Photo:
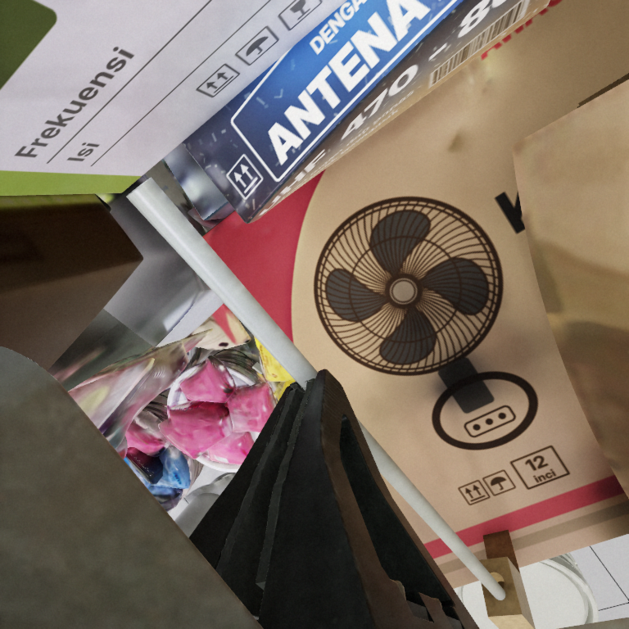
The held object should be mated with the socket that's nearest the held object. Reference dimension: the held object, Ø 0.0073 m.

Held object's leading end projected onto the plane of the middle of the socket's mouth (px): (499, 594)
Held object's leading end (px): (499, 593)
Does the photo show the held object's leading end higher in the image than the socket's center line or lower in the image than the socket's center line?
Lower
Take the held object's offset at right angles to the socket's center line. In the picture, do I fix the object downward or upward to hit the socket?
Fix it upward in the picture.
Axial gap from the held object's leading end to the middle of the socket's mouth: 1.4 mm
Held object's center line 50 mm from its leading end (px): (474, 565)
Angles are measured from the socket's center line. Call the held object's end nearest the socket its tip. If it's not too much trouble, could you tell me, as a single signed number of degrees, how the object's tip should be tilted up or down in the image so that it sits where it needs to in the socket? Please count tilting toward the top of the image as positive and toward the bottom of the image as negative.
-3°
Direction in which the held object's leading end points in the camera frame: [0.52, 0.68, 0.51]
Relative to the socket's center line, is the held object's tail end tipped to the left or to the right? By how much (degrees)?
Right, 1 degree
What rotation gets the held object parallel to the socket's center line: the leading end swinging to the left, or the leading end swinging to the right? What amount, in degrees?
Right, 1 degree
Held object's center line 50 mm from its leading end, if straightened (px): (470, 560)
